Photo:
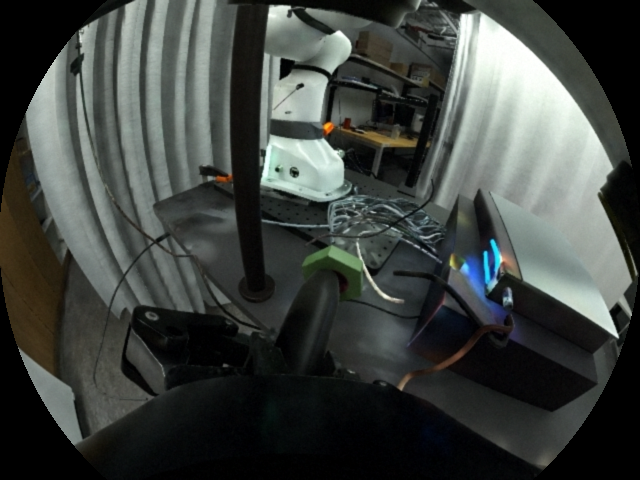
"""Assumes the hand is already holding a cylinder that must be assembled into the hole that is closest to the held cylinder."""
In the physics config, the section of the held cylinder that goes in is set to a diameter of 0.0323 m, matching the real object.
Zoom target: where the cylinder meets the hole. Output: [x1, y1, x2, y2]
[220, 190, 410, 380]
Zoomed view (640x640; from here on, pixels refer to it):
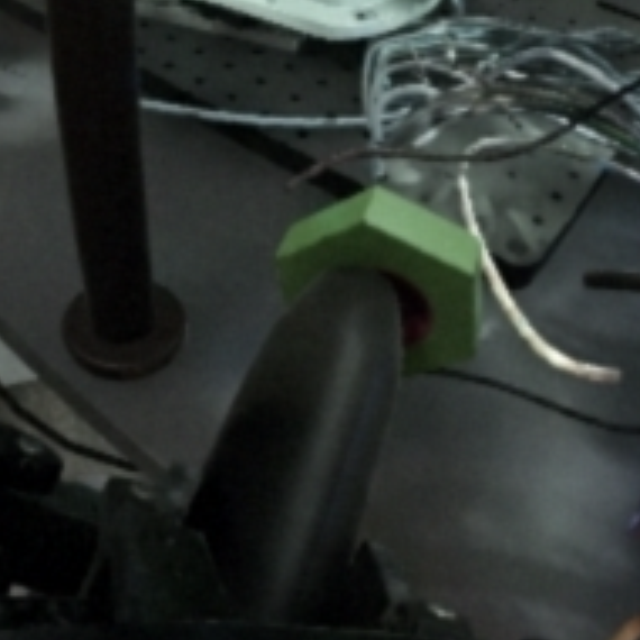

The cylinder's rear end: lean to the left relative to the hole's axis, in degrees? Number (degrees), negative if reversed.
0

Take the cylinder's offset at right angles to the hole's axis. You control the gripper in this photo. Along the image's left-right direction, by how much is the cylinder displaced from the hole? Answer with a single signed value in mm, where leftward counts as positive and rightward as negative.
+7.0 mm

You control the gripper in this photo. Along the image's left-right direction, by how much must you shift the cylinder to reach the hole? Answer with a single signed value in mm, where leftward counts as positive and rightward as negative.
-7.0 mm

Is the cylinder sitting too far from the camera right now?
No

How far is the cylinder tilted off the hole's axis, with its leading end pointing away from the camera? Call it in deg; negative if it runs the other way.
1
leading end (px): x=356, y=294
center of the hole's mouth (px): x=375, y=311
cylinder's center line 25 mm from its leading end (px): x=334, y=355
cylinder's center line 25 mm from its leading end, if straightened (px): x=333, y=356
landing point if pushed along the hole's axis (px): x=358, y=289
